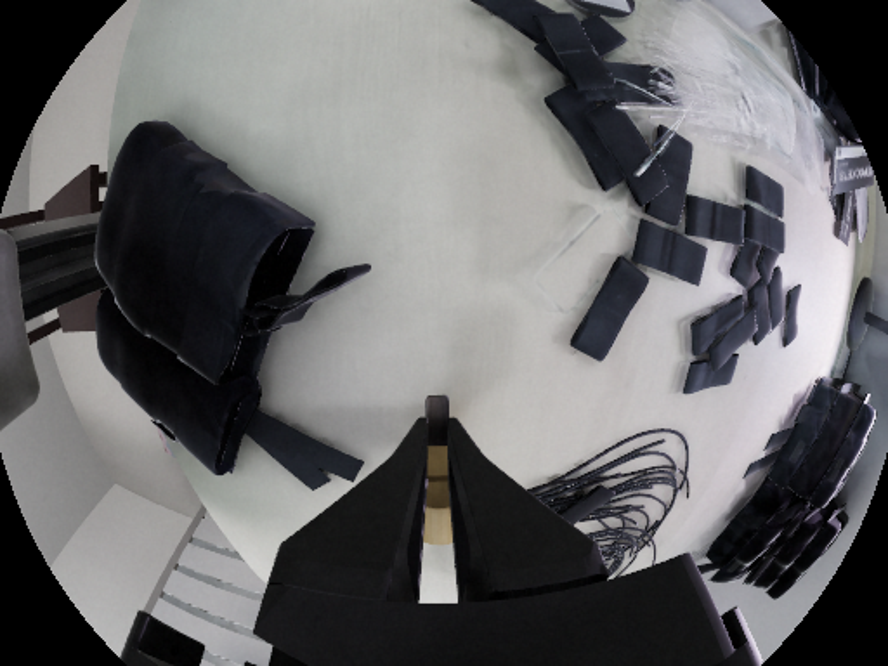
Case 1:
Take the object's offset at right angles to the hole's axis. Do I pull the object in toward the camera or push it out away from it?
Push it out away from the camera, 3.0 mm.

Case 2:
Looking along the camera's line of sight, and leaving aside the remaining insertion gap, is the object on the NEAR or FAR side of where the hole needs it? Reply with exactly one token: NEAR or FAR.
NEAR

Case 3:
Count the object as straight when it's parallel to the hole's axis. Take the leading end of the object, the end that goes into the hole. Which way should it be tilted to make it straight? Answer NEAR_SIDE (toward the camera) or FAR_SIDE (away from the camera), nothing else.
FAR_SIDE

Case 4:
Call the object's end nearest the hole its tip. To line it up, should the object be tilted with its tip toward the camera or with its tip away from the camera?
Tilt it 12° with its tip away from the camera.

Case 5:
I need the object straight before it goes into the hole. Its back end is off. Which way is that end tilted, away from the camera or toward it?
Away from the camera.
